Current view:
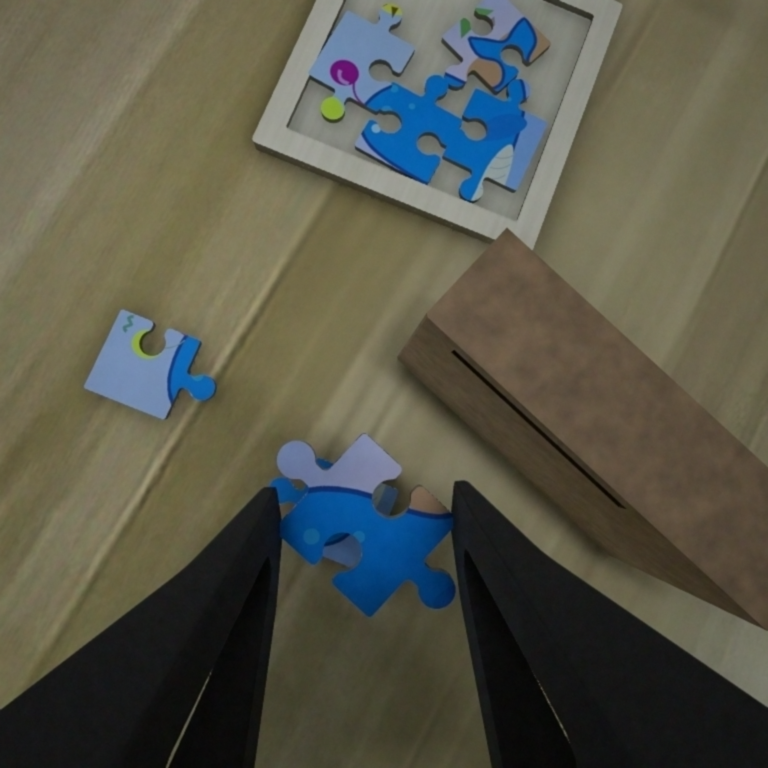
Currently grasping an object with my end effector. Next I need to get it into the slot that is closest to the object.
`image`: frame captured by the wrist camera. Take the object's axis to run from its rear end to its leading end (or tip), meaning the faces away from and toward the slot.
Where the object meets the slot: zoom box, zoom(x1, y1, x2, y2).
zoom(250, 280, 700, 730)
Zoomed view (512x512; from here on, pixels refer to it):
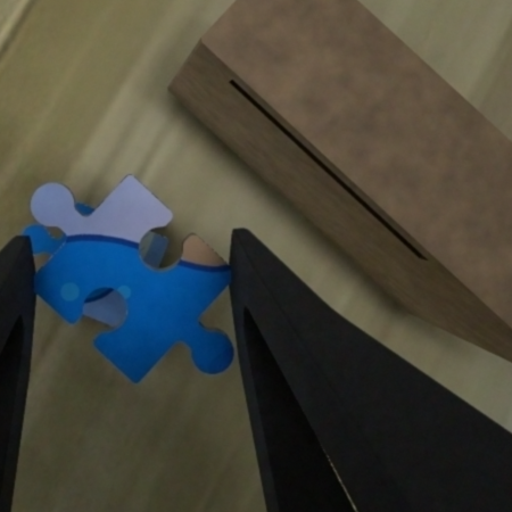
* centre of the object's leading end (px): [183, 222]
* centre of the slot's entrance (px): [327, 169]
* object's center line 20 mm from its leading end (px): [116, 295]
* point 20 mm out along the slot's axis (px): [263, 243]
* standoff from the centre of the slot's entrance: 27.8 mm
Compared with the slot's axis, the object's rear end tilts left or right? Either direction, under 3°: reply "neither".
neither
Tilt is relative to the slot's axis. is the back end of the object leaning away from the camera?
yes
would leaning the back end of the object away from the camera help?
no
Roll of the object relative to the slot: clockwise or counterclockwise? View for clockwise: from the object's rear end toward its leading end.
clockwise
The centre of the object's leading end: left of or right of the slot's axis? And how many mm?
left, 14.5 mm
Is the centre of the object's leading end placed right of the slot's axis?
no
